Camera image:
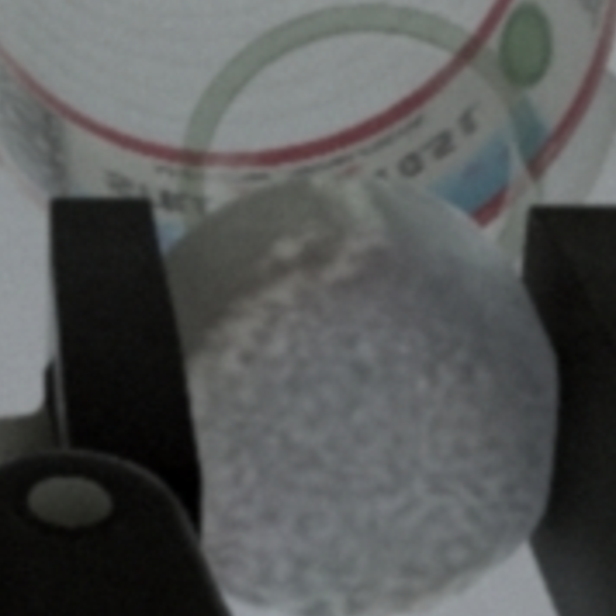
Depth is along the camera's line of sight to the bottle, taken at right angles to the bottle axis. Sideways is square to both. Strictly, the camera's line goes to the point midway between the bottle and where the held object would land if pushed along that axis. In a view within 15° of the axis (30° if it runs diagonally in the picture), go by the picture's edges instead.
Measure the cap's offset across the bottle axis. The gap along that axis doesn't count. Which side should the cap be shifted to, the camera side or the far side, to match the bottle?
The camera side, 2.5 mm.
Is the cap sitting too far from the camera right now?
Yes
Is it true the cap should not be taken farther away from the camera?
Yes
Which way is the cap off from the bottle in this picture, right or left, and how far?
Left, 6.8 mm
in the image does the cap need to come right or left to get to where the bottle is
right
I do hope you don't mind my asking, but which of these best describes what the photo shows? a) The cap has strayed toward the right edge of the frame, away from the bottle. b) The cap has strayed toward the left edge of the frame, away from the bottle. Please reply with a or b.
b
